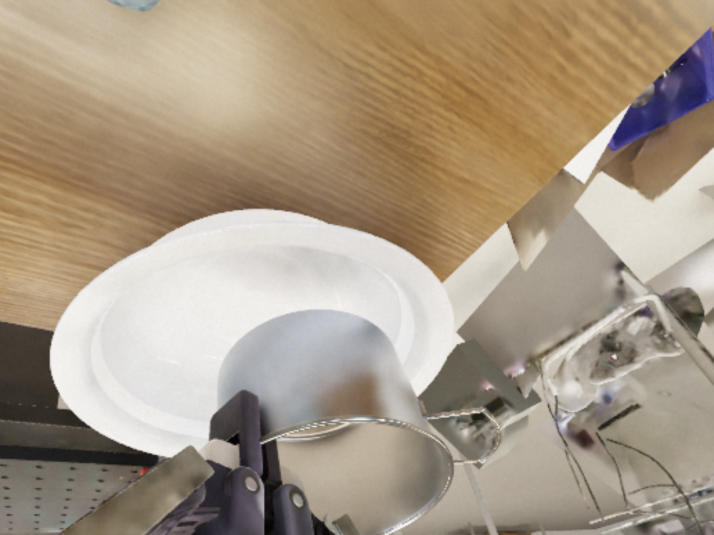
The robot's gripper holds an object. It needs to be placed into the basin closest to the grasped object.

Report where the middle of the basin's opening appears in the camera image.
(256, 388)
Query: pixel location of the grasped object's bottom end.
(307, 383)
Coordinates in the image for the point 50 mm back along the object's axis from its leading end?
(323, 464)
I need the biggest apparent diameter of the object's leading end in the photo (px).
181 px
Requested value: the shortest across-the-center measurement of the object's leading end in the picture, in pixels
128 px
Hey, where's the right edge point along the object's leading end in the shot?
(396, 369)
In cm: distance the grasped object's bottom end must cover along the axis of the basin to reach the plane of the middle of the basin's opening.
1.44 cm
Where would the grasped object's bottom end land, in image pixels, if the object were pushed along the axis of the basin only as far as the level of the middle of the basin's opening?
(302, 360)
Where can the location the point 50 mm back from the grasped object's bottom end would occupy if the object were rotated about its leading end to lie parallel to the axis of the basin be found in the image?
(326, 476)
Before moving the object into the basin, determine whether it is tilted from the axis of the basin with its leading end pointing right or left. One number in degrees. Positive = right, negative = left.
1
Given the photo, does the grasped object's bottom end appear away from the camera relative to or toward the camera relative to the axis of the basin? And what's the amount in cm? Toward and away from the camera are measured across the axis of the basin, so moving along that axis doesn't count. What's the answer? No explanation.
toward, 1.96 cm
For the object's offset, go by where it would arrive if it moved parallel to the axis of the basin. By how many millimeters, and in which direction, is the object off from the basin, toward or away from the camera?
19.6 mm toward the camera
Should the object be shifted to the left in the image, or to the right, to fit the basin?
It should be shifted to the left.
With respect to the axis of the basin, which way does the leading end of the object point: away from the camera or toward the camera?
away
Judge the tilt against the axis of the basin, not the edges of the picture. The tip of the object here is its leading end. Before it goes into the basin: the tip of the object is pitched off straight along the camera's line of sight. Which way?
Away from the lens
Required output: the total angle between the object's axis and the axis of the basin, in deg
13°
